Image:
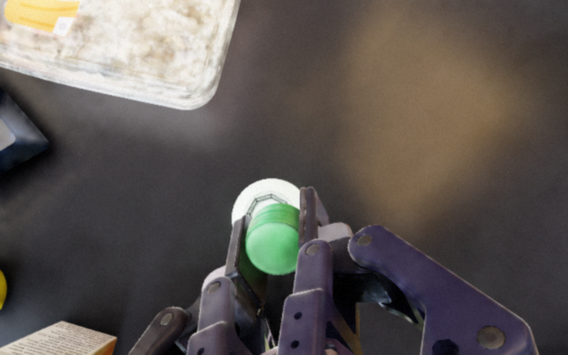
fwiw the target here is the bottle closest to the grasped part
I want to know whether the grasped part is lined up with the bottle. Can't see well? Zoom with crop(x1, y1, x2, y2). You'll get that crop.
crop(230, 150, 370, 290)
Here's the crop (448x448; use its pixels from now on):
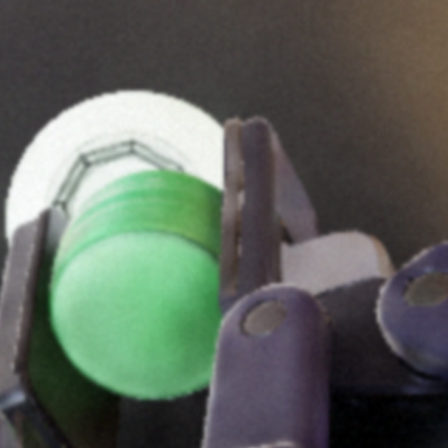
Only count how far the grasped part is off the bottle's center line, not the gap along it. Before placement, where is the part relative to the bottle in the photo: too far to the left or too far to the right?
It's too far to the right.
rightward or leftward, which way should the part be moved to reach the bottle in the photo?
leftward
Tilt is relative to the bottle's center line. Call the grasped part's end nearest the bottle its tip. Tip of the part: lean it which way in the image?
Left
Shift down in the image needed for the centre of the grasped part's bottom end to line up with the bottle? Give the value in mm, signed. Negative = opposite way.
-5.6
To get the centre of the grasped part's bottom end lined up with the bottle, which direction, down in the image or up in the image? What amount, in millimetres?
Up, 5.6 mm
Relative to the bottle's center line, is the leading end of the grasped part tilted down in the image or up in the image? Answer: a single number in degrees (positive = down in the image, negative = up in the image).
-25
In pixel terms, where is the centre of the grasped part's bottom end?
(161, 253)
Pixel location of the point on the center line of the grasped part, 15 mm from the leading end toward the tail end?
(150, 306)
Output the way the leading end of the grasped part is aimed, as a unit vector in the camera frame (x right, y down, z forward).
[0.08, -0.32, 0.94]
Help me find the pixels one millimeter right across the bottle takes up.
7.0
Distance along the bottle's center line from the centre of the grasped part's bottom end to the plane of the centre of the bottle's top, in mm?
Unclear when looking along the axis: probably 5 to 26 mm. A side view would settle it.
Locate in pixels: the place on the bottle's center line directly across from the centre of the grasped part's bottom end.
(121, 211)
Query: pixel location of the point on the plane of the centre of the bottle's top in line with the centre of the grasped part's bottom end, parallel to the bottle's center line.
(161, 251)
